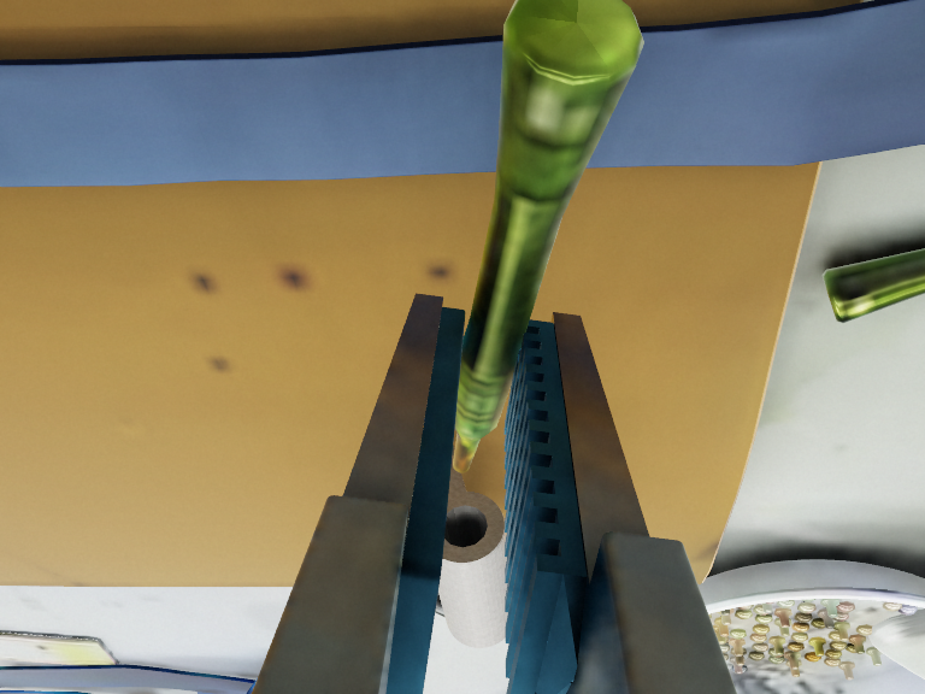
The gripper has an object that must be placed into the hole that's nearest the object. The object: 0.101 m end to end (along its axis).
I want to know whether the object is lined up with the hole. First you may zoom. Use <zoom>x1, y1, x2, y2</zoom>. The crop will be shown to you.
<zoom>290, 300, 600, 610</zoom>
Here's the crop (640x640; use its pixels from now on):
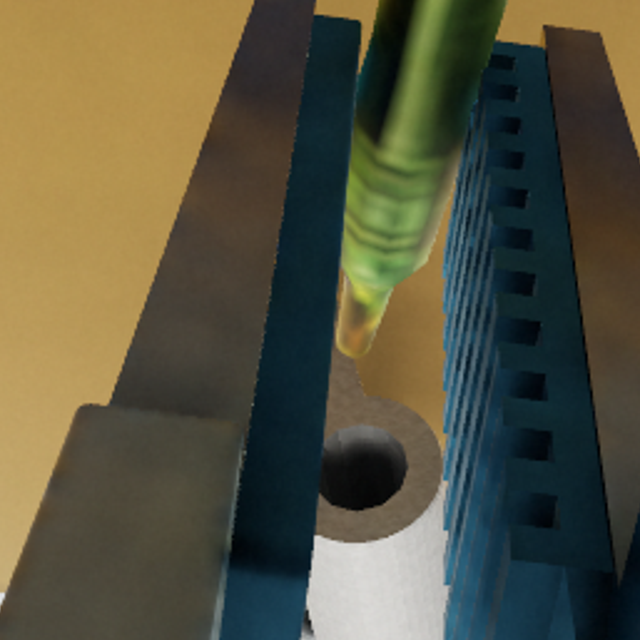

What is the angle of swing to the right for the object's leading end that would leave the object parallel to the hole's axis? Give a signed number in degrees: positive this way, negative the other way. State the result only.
8

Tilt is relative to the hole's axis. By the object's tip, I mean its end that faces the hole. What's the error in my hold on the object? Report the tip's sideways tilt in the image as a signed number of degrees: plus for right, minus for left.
-8°

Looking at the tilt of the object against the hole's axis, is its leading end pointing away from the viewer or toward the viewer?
away

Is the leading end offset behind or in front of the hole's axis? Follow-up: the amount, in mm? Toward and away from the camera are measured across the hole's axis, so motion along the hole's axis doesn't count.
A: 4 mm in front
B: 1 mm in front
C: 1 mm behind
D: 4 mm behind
D

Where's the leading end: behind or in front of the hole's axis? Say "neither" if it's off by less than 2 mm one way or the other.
behind

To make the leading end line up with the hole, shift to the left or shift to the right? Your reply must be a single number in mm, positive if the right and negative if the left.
-2

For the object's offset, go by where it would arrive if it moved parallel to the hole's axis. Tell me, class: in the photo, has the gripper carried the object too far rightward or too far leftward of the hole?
It has carried it too far rightward.
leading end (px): (354, 340)
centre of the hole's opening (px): (359, 467)
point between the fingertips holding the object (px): (411, 136)
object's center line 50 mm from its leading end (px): (422, 79)
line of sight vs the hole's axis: 31 degrees
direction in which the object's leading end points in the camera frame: [-0.08, 0.45, 0.89]
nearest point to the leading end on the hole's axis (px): (342, 381)
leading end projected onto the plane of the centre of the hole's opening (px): (369, 427)
